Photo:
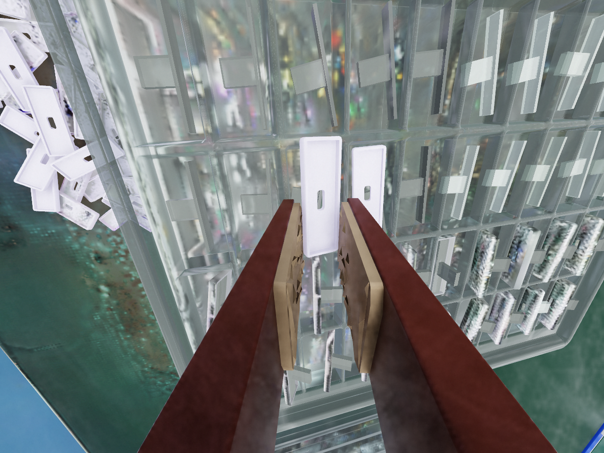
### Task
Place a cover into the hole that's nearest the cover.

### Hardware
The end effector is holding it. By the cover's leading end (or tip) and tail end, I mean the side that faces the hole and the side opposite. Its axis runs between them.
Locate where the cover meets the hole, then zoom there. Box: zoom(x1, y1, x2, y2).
zoom(170, 40, 410, 280)
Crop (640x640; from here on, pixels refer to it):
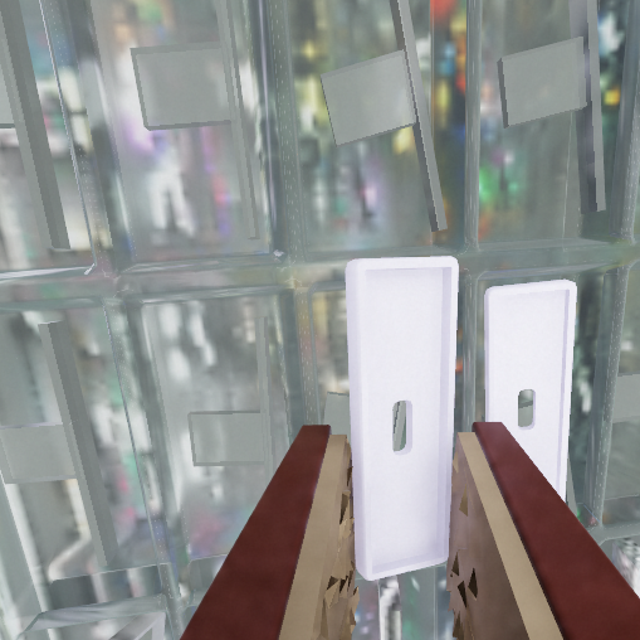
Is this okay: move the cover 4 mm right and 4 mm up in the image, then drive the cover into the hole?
No. That move goes the wrong way. Tilt the cover's tail end 11 degrees left, pivoting on its leading end. Shift the cover 4 mm right and 4 mm down in the image. Then guide it straight in.
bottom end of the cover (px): (396, 425)
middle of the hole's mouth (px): (393, 432)
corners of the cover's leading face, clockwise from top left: (342, 259), (444, 257), (437, 552), (354, 572)
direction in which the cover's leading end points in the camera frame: [-0.39, -0.32, 0.86]
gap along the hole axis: 13 mm
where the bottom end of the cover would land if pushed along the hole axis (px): (369, 403)
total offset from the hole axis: 6 mm
